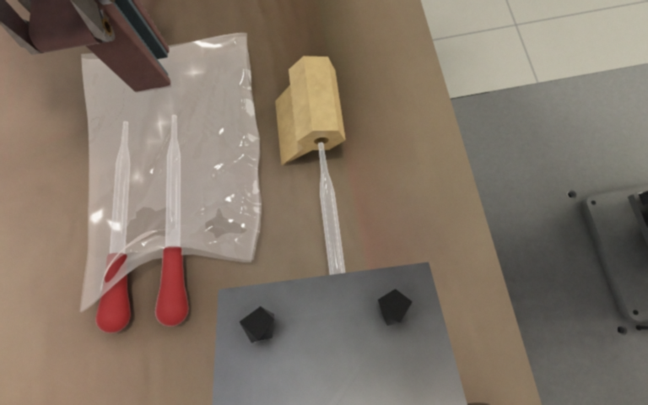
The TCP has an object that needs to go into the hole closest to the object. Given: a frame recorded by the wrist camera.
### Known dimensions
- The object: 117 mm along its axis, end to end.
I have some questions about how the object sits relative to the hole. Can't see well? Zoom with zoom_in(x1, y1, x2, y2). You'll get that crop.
zoom_in(270, 110, 370, 210)
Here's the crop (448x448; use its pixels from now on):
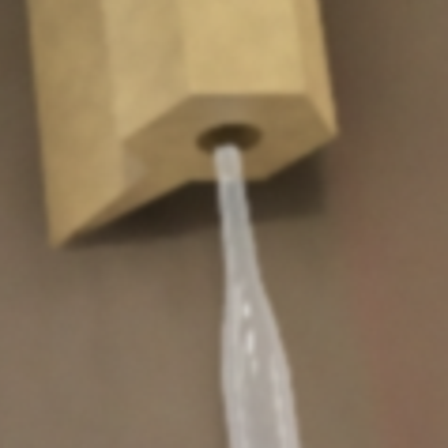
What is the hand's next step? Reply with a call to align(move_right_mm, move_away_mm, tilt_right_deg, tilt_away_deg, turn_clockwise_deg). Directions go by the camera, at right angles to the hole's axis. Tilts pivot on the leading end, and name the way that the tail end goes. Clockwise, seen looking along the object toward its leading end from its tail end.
align(0.5, 0.1, 0, 0, 0)
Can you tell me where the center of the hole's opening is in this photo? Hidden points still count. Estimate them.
x=229, y=139
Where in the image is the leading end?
x=226, y=151
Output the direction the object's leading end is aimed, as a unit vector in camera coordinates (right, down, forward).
[-0.12, -0.95, 0.28]
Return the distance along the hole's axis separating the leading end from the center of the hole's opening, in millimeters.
1.4
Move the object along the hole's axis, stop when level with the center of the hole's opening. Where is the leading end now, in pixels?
x=225, y=139
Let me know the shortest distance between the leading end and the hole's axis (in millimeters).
0.5
